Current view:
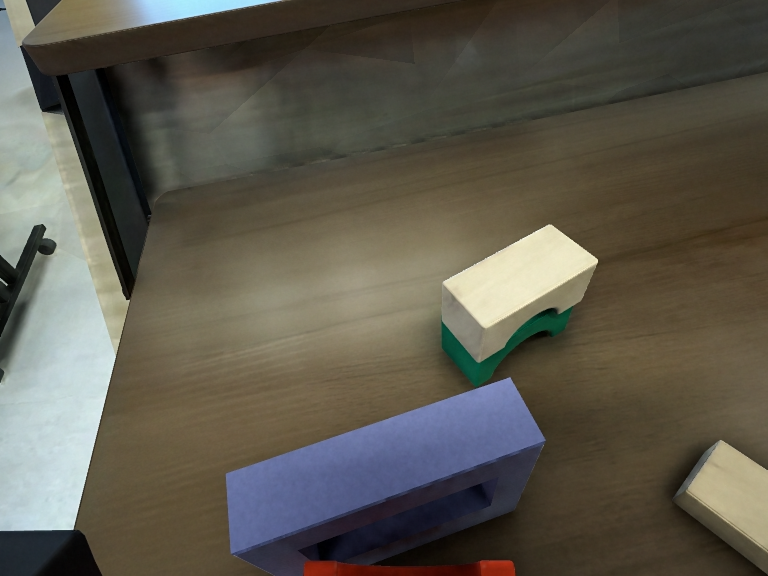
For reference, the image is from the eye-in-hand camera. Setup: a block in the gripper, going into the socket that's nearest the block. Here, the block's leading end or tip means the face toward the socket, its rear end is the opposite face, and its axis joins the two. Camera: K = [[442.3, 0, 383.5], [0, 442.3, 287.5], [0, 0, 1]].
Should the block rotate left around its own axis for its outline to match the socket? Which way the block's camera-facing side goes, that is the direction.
yes

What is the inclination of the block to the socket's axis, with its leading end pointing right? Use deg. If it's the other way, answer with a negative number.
18

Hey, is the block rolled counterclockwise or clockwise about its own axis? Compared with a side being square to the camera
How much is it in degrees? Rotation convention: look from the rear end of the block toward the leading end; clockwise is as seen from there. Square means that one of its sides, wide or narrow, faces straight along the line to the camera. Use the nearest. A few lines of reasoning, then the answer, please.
Across its leading end, its midline runs from (312, 564) to (504, 565)
Square to the camera, that would run from (312, 564) to (504, 564)
So it's rolled about 1° clockwise
So: 1° clockwise

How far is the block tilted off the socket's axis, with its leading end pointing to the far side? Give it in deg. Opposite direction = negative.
-4

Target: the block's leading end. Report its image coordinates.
(407, 564)

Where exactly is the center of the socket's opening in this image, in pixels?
(404, 525)

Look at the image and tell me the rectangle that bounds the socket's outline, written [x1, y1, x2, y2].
[297, 476, 498, 568]

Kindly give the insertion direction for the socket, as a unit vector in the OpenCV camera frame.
[-0.29, -0.71, 0.64]

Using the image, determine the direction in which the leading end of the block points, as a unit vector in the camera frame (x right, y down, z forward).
[0.01, -0.80, 0.60]

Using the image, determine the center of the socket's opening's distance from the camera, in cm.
16.7 cm

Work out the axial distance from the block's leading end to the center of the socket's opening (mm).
11.2

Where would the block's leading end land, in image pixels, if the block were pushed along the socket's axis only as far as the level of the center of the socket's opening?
(396, 526)

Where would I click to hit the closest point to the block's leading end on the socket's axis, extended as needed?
(416, 562)
